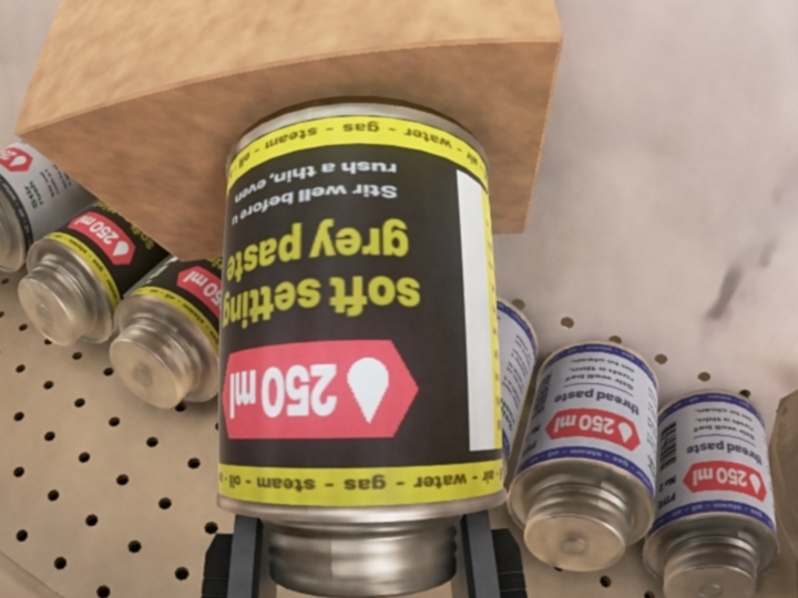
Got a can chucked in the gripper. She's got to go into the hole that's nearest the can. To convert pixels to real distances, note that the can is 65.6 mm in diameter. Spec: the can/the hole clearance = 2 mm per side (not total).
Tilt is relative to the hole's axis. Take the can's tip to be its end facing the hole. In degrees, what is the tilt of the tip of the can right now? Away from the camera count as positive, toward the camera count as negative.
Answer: -3°

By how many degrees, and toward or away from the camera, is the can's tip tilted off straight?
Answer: 3 degrees, toward the camera.

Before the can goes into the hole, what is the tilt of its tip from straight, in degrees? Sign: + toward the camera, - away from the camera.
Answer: +3°

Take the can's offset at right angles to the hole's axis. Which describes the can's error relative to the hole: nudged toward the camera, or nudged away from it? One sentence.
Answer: It's nudged toward the camera.
